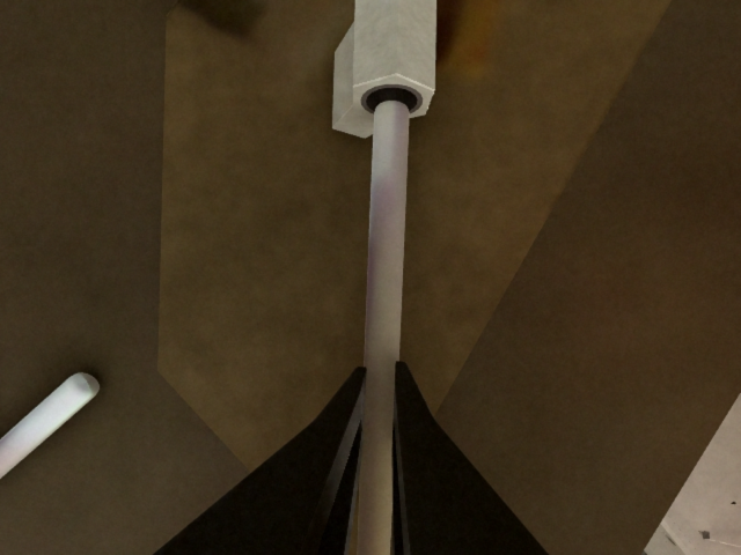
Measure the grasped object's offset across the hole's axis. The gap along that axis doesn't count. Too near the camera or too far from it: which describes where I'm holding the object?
Too far from it.
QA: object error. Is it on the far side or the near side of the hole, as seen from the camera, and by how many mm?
Far side, 3.2 mm
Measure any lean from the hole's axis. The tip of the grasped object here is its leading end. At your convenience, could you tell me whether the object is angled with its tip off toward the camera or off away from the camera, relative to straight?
Away
